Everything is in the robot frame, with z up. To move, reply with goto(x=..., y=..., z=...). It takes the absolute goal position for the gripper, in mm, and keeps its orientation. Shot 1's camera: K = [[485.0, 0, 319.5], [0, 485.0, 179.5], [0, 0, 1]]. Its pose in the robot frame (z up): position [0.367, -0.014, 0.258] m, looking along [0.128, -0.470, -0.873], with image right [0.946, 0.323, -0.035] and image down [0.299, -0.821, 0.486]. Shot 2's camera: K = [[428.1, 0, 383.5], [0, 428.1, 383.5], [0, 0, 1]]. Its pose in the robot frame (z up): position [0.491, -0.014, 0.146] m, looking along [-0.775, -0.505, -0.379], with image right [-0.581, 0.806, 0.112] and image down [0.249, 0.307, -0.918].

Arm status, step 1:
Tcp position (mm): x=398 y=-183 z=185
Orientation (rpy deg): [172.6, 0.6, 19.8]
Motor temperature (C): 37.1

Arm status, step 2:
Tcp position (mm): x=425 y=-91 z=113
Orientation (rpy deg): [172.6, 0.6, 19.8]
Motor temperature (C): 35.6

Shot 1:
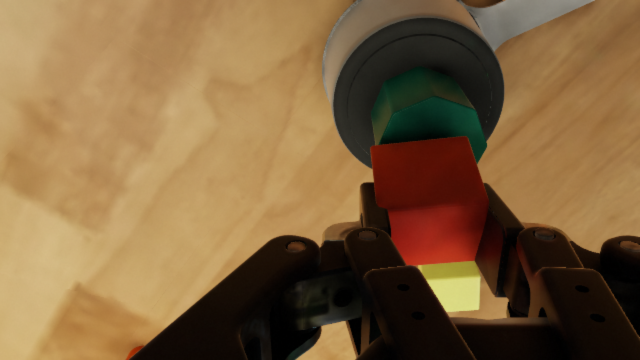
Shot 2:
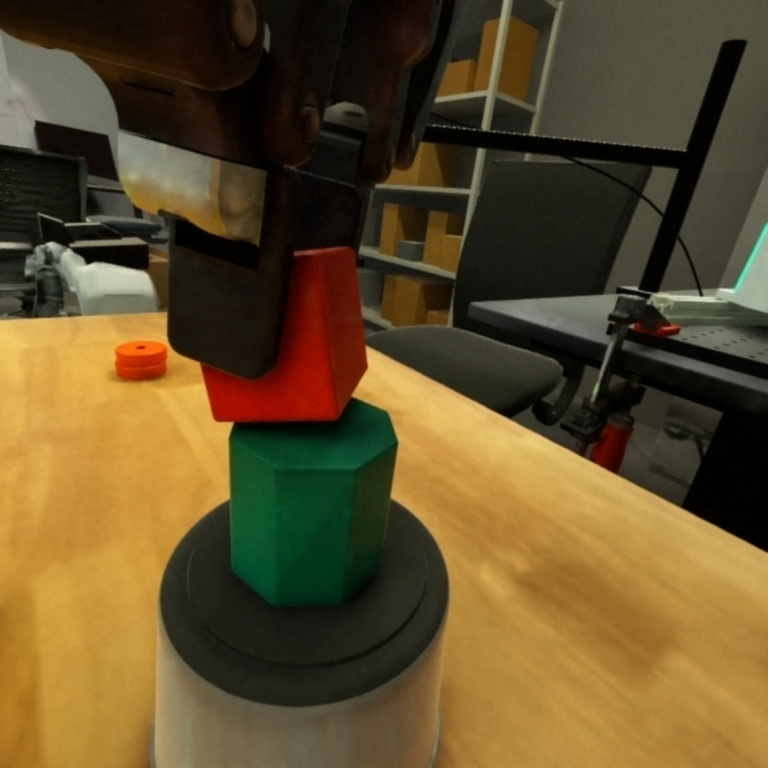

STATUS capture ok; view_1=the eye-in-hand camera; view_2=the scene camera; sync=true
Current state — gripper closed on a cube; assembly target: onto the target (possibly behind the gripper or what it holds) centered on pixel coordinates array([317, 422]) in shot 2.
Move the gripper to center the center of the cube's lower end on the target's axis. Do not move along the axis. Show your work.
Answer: Now at x=425 y=-91 z=113
Move by x=2 y=8 z=0
x: 425 + 2 = 427
y: -91 + 8 = -83
z: 113 + 0 = 113
Answer: goto(x=427, y=-83, z=113)

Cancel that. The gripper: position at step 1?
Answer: x=398 y=-183 z=185

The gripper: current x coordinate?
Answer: 425

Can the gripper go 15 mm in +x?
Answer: goto(x=440, y=-91, z=113)
